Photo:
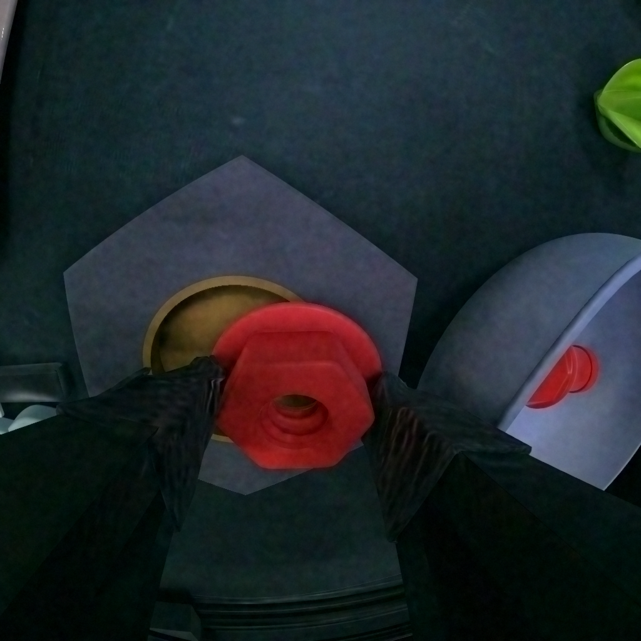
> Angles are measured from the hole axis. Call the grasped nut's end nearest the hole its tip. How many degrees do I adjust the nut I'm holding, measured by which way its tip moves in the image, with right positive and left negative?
-8°

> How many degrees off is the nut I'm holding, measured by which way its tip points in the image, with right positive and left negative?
8°

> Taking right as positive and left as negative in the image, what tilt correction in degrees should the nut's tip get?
-8°

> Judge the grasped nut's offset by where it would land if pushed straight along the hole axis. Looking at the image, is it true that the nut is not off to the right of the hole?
No

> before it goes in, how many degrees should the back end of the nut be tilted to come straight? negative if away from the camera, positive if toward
+2°
